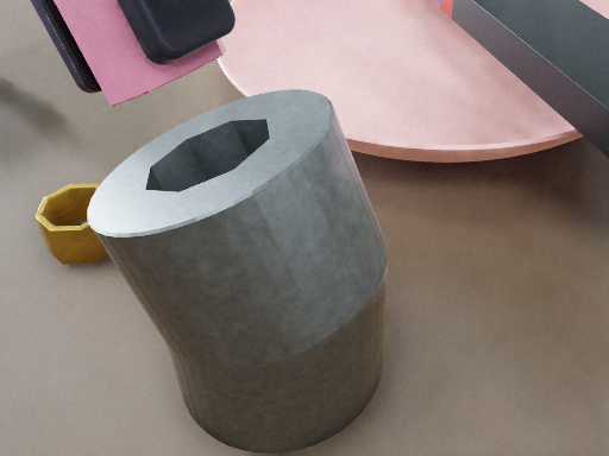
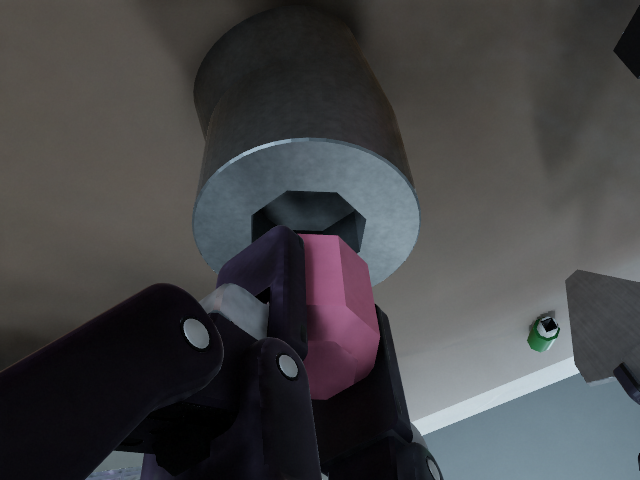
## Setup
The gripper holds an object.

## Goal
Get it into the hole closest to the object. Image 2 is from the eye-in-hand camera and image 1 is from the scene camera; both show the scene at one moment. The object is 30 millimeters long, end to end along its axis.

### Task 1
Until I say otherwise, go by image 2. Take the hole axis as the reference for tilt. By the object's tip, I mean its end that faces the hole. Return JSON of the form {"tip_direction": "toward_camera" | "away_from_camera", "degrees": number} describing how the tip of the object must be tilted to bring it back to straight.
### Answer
{"tip_direction": "toward_camera", "degrees": 10}

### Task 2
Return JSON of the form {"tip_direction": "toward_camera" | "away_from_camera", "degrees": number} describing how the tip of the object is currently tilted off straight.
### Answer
{"tip_direction": "away_from_camera", "degrees": 10}

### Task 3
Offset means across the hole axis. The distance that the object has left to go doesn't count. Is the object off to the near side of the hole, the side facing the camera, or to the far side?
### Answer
near

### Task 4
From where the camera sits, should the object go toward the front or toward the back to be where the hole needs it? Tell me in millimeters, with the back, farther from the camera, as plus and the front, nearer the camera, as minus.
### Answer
+3.2 mm
